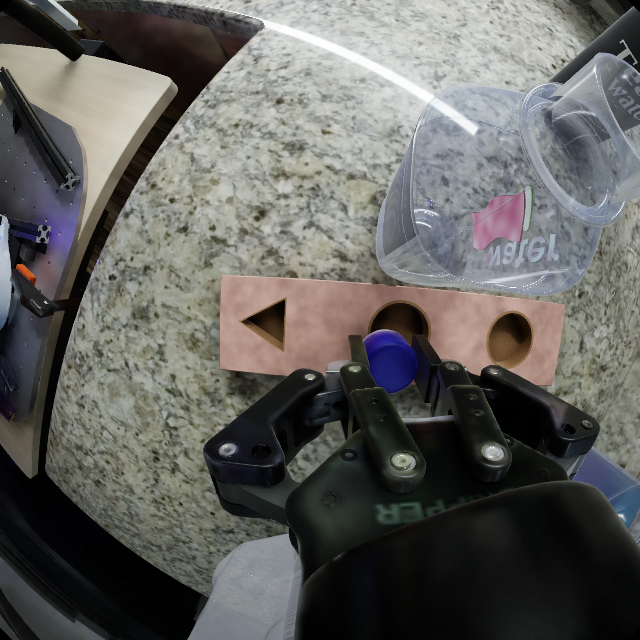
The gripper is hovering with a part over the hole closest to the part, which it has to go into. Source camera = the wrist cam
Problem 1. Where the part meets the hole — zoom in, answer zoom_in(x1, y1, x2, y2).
zoom_in(290, 260, 470, 440)
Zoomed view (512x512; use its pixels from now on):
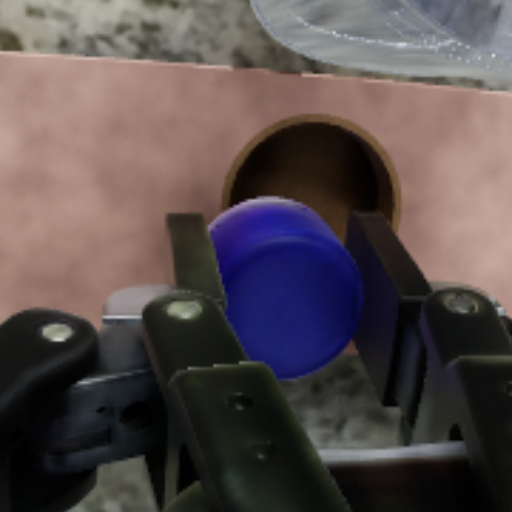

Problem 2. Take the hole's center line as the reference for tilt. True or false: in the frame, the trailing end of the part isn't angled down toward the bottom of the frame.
False

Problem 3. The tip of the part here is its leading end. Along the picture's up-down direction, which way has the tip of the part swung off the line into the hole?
Upward

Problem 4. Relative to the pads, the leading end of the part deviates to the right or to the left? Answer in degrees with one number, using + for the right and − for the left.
-2

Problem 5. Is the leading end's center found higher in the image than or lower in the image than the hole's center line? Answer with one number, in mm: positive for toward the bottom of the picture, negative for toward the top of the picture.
11

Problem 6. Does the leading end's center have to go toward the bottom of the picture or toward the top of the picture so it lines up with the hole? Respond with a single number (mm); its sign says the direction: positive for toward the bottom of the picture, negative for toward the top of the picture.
-11

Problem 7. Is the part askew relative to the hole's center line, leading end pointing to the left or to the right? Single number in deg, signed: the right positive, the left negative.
-3

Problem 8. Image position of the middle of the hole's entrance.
[313, 207]

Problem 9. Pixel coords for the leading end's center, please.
[265, 270]

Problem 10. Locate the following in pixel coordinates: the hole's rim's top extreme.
[315, 122]

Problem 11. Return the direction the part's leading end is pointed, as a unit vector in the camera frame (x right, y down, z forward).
[0.01, -0.25, 0.97]

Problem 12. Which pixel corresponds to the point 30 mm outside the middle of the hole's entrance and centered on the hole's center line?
[346, 236]

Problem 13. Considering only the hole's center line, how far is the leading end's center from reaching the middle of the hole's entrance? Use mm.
10 mm

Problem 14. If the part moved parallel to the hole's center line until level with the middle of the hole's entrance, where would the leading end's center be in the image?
[259, 259]
